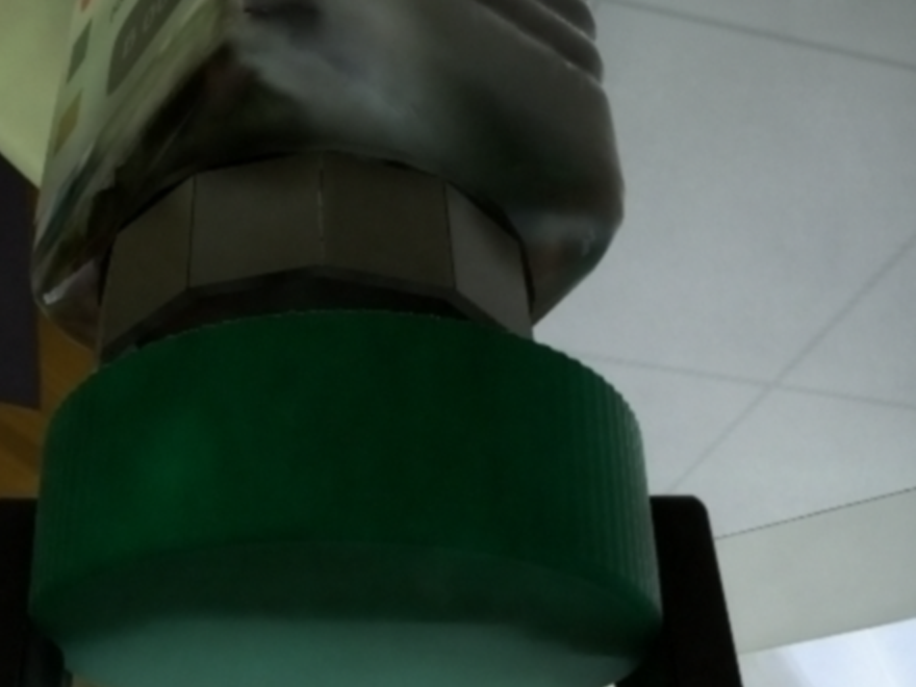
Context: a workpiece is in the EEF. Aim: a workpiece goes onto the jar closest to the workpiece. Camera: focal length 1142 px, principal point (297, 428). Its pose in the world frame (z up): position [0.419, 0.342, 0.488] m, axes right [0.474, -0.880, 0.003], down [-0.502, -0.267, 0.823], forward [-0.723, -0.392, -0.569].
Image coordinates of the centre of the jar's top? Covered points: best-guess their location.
(316, 422)
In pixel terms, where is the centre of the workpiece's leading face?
(340, 473)
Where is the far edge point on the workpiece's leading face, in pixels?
(340, 579)
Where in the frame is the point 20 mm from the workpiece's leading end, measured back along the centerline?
(342, 642)
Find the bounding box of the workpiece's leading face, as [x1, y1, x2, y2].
[44, 307, 641, 579]
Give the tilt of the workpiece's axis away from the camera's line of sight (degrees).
64 degrees
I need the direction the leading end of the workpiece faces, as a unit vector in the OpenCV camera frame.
[0.01, -0.88, 0.48]
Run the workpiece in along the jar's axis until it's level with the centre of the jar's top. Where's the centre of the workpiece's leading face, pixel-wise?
(336, 364)
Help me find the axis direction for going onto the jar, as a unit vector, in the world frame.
[0.00, 0.00, -1.00]
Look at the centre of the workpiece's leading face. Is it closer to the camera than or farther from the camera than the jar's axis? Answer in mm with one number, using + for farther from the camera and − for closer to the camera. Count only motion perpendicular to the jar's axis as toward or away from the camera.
-12.4
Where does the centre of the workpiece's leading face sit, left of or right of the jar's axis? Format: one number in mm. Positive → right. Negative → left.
2.8
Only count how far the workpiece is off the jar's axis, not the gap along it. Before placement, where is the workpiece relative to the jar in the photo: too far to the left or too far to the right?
It's too far to the right.
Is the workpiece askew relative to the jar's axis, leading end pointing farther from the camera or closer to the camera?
Closer
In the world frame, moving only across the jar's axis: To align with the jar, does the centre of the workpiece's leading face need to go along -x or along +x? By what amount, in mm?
-x, 12.1 mm
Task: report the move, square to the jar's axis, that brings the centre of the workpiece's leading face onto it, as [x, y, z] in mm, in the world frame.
[-12.1, -3.8, 0.0]
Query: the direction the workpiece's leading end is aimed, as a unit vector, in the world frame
[0.10, 0.04, -0.99]
